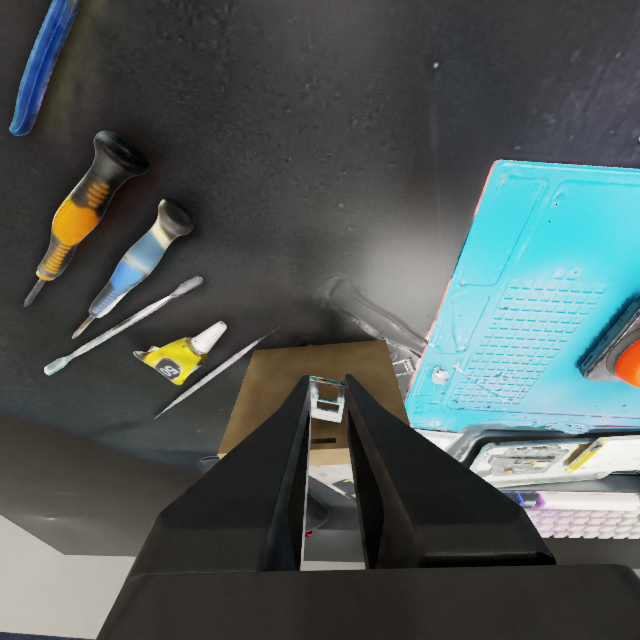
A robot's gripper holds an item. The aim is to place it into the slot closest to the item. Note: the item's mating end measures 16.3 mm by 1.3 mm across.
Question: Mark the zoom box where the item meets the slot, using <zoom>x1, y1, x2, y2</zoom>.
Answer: <zoom>260, 340, 400, 480</zoom>
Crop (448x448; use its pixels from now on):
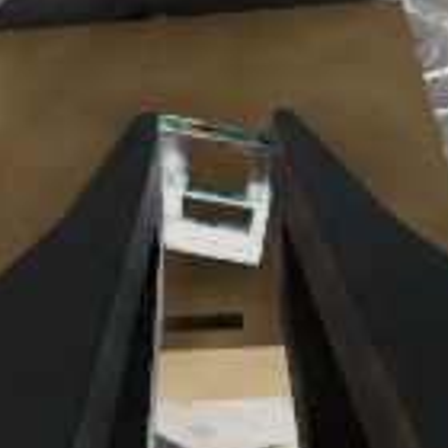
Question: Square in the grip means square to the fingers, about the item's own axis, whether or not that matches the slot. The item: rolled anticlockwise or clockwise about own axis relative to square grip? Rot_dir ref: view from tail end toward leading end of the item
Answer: clockwise
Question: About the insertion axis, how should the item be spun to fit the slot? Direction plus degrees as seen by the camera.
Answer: CCW 10°
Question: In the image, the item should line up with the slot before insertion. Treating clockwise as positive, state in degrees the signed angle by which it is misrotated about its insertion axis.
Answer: +10°
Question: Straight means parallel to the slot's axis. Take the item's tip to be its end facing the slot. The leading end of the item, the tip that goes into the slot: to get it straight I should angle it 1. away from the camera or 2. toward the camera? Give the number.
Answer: 2
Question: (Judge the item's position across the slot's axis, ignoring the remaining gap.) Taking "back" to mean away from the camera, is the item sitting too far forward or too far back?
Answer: too far back
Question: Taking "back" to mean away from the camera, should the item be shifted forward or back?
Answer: forward
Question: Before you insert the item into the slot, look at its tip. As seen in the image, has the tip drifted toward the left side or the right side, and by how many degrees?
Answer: The left side, 6 degrees
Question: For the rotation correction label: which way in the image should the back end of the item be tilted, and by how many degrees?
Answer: Left, 6°
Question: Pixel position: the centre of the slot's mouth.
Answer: (188, 323)
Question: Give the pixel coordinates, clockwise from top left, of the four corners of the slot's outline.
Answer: (135, 318), (242, 313), (243, 329), (134, 334)
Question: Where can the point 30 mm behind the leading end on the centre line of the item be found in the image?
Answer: (219, 159)
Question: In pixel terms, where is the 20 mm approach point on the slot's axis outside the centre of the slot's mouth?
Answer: (171, 248)
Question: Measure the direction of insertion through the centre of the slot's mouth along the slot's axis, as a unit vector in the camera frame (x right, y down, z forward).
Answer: [0.13, 0.82, 0.56]
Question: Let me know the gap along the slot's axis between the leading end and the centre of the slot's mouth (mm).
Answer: 6.9 mm
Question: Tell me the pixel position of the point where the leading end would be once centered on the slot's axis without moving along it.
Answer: (183, 299)
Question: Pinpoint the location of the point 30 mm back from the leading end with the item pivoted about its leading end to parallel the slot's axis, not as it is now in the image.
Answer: (187, 127)
